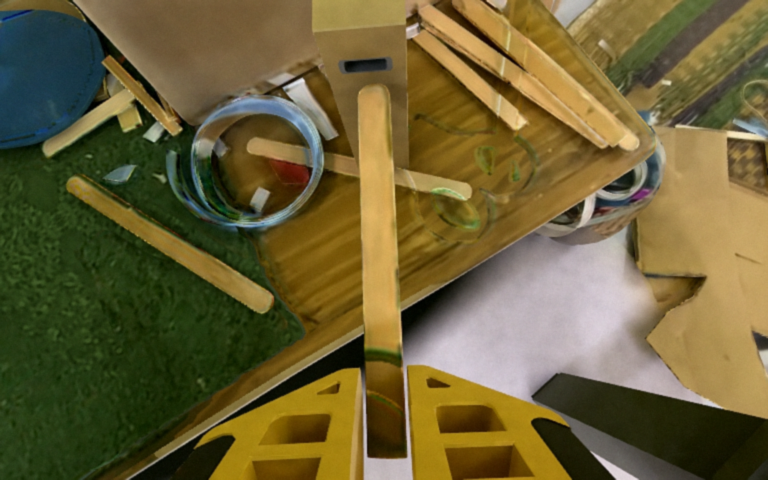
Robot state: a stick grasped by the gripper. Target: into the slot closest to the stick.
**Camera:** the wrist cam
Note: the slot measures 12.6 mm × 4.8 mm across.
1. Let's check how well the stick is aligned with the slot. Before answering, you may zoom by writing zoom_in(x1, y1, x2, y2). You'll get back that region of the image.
zoom_in(290, 30, 460, 200)
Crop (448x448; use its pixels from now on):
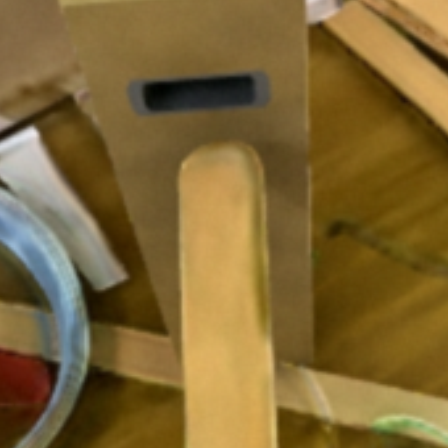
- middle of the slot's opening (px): (199, 93)
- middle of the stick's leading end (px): (219, 143)
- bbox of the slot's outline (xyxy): [139, 74, 257, 112]
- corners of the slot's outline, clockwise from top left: (139, 83), (254, 74), (257, 103), (146, 112)
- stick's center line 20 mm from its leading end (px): (225, 303)
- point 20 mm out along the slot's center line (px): (203, 255)
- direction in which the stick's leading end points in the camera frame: [-0.04, -0.97, 0.23]
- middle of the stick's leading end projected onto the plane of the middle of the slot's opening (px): (218, 116)
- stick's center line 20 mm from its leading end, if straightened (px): (224, 302)

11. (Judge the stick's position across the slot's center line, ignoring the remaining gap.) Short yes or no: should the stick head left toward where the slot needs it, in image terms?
Yes

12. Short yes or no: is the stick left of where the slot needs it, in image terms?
No

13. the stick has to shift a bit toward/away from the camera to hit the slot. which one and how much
toward, 3.9 mm

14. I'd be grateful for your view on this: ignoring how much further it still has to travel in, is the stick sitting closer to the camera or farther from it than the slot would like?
farther

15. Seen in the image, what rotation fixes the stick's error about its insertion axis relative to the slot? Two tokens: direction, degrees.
clockwise 6

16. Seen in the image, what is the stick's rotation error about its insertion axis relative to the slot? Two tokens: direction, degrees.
anticlockwise 6
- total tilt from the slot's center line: 0 deg
